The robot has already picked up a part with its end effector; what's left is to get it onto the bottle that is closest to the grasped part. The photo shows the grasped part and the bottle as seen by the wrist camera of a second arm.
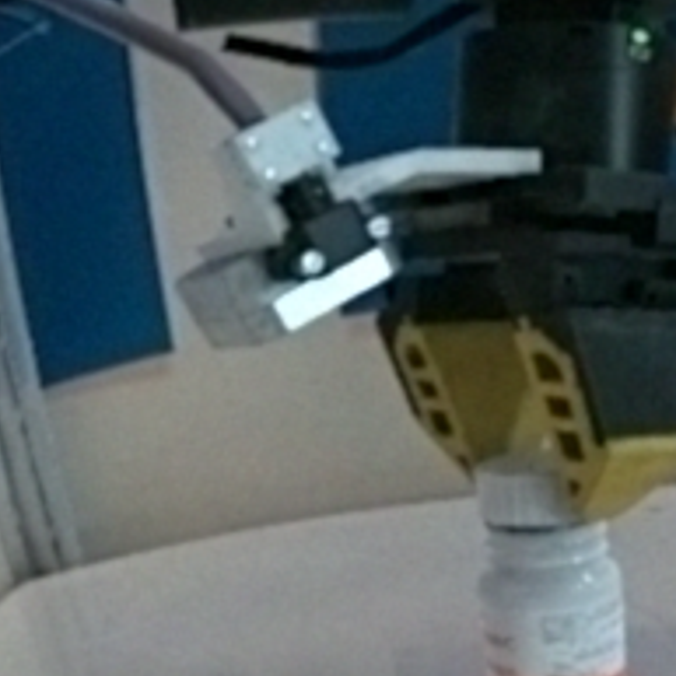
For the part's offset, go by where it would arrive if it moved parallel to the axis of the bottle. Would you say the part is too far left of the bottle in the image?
No
